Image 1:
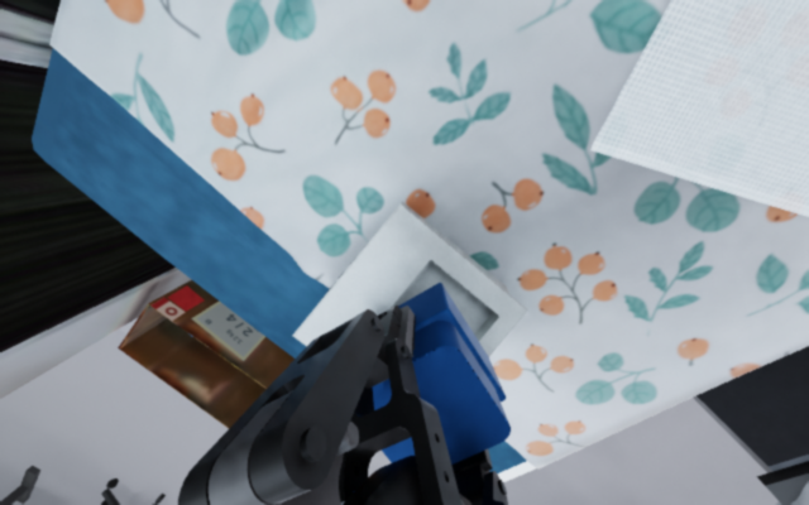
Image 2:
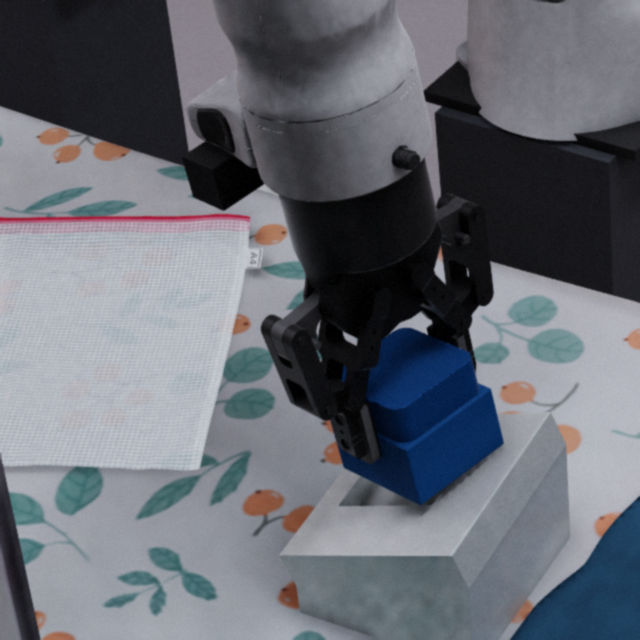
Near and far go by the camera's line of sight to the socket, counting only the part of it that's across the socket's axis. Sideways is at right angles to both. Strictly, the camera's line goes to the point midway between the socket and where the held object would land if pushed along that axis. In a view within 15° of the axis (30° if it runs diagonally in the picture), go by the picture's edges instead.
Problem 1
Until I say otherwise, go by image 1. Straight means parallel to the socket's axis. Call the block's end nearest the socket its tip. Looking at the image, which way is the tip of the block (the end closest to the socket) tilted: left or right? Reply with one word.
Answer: right

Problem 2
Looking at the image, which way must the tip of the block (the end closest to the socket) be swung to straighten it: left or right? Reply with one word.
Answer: left

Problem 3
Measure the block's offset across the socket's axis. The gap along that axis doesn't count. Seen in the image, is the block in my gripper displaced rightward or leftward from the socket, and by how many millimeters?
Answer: Leftward, 13.0 mm

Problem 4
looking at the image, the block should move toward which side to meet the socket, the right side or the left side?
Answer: the right side

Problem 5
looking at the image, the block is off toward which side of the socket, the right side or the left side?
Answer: the left side

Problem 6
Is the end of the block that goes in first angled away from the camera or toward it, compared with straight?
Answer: toward

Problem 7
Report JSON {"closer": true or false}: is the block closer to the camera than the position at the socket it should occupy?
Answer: {"closer": false}

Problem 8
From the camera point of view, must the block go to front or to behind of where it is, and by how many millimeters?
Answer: To front, 4.4 mm

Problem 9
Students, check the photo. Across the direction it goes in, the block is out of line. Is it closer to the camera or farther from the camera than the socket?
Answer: Farther

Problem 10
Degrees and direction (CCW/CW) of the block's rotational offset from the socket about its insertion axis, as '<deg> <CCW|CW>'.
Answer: 18 CW

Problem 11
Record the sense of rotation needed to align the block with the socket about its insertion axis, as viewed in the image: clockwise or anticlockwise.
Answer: anticlockwise
